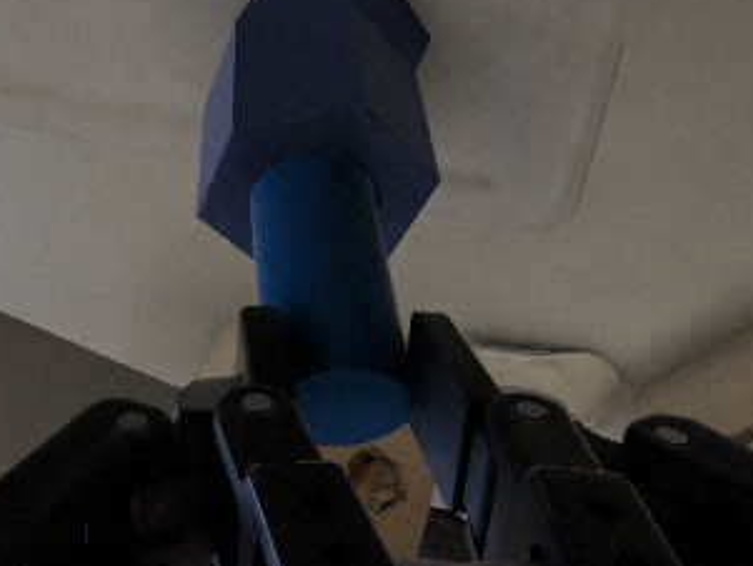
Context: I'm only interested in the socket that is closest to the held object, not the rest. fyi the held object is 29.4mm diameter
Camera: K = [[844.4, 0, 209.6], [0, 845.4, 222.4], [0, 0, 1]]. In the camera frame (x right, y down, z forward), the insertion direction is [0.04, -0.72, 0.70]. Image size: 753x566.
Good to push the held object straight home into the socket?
Not yet. Tilt the held object's tail end 3 degrees left, pivoting on its leading end. Move the held object 0.010 m away from the camera. Then guide it straight in.
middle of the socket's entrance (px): [315, 201]
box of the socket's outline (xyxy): [248, 150, 382, 246]
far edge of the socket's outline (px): [318, 246]
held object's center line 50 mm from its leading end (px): [335, 372]
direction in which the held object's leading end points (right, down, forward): [-0.02, -0.73, 0.68]
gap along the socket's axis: 0.009 m
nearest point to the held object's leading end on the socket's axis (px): [316, 225]
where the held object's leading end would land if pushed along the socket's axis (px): [309, 171]
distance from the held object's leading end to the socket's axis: 0.010 m
